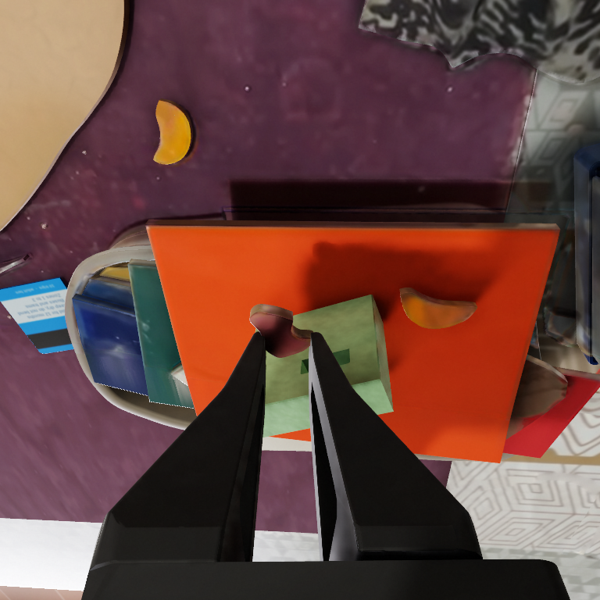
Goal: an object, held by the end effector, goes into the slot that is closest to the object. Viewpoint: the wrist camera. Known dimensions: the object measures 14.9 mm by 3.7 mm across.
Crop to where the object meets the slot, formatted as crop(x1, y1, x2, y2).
crop(130, 230, 400, 500)
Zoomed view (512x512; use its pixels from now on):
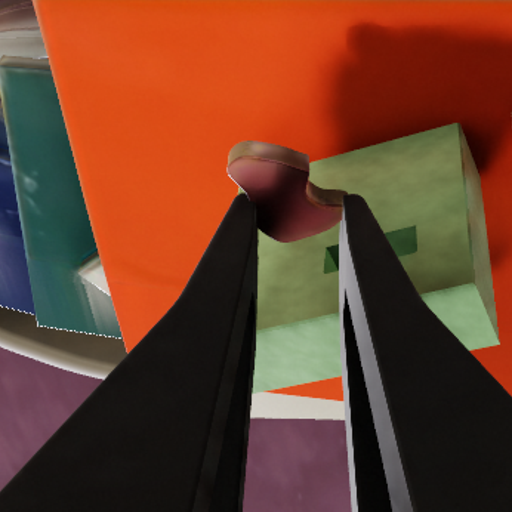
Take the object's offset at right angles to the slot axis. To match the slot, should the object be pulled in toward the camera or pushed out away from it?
Pushed out
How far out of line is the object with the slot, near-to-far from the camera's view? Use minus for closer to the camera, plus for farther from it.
-13.5 mm
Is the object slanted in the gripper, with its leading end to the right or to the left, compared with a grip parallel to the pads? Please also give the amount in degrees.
right, 31 degrees
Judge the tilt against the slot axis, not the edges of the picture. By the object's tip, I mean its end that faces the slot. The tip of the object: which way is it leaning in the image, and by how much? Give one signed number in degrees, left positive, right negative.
-10°
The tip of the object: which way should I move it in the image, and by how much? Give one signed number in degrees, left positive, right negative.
10°
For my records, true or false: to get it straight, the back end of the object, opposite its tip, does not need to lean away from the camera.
False
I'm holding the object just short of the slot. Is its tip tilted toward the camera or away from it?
Away from the camera.
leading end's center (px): [315, 226]
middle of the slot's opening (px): [370, 249]
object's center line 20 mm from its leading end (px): [249, 154]
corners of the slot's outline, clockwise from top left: [325, 247], [416, 225], [417, 252], [323, 274]
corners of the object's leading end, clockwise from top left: [284, 230], [348, 206], [349, 223], [283, 247]
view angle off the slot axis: 50 degrees
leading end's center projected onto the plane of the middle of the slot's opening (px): [360, 311]
